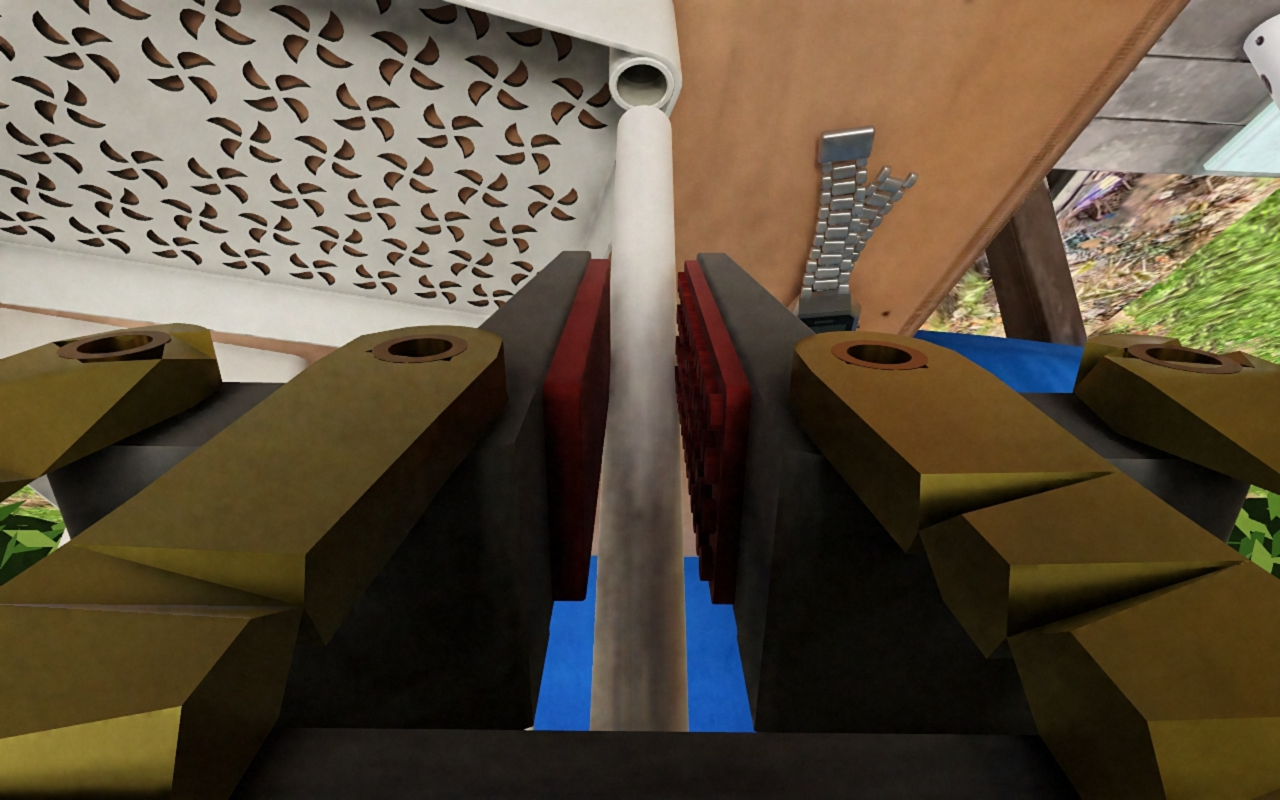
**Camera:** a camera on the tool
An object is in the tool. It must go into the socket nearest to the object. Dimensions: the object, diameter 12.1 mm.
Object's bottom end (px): (644, 129)
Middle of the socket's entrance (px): (641, 87)
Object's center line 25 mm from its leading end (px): (643, 203)
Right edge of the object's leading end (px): (671, 129)
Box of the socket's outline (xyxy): [617, 65, 666, 108]
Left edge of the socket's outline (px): (616, 88)
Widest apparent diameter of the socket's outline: 50 px
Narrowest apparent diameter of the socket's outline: 42 px
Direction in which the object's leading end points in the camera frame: [0.01, -0.83, 0.56]
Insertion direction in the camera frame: [-0.01, -0.90, 0.43]
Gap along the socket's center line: 20.4 mm
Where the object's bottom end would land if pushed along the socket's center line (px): (643, 67)
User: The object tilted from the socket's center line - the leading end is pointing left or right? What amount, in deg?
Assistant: 1° right
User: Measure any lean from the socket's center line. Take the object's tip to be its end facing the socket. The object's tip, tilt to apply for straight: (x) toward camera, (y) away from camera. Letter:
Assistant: x
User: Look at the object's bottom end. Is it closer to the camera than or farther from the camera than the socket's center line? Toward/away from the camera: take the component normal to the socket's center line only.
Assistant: Closer
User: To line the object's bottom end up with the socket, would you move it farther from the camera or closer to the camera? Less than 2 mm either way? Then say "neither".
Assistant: Farther
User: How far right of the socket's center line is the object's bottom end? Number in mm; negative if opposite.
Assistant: 0.4
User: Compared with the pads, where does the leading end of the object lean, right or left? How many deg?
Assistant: 0°
